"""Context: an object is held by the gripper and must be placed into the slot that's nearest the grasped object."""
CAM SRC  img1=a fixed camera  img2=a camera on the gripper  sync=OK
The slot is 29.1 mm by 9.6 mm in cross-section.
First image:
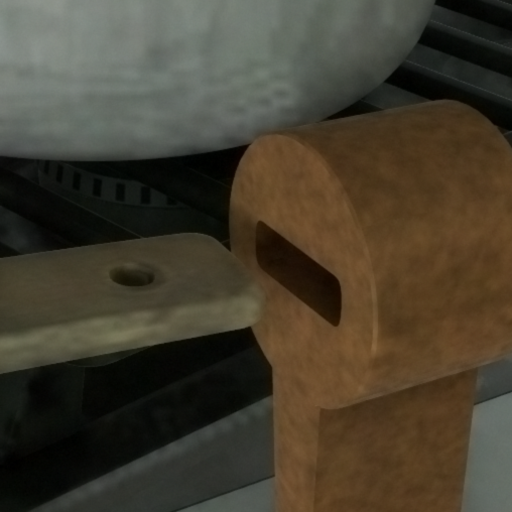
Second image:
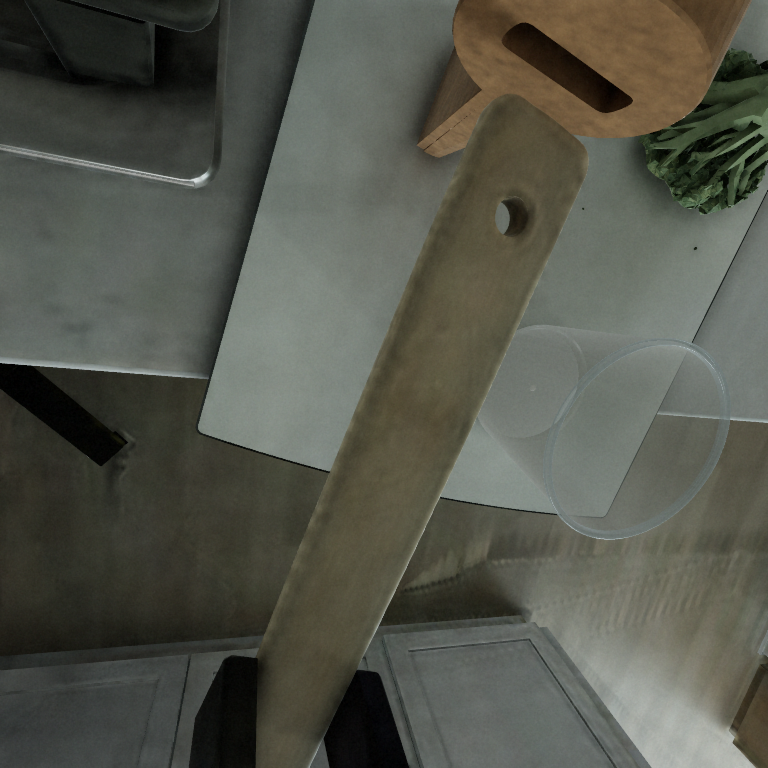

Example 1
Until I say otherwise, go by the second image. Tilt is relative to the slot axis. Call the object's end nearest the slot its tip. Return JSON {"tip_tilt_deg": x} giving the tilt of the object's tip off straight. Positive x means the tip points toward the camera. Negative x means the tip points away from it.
{"tip_tilt_deg": -4}
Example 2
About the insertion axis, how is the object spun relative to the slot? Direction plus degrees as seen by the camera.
CW 3°
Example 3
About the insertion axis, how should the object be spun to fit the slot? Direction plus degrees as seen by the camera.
CCW 3°
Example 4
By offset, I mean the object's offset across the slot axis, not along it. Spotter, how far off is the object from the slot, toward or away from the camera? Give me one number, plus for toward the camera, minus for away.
+2 mm
